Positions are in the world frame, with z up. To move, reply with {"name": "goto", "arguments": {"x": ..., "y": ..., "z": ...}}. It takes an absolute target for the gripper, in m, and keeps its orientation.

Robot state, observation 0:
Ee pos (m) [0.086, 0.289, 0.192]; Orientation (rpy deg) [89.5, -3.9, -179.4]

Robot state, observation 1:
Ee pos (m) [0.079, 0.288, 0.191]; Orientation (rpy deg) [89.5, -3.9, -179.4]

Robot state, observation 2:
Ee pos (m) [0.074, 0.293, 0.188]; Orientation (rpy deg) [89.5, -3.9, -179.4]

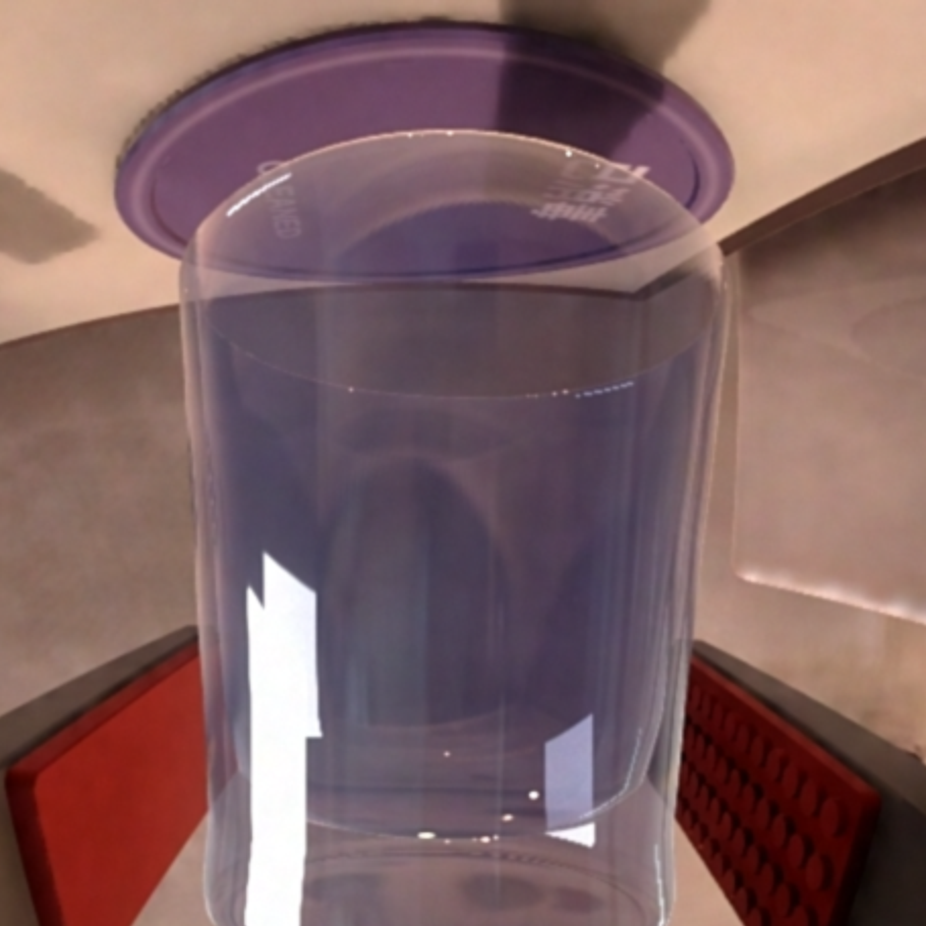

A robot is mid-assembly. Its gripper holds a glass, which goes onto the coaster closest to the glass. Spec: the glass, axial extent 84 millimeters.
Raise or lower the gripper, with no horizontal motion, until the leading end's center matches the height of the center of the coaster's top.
{"name": "goto", "arguments": {"x": 0.074, "y": 0.293, "z": 0.169}}

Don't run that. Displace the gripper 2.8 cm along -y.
{"name": "goto", "arguments": {"x": 0.074, "y": 0.265, "z": 0.188}}

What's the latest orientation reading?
[89.5, -3.9, -179.4]
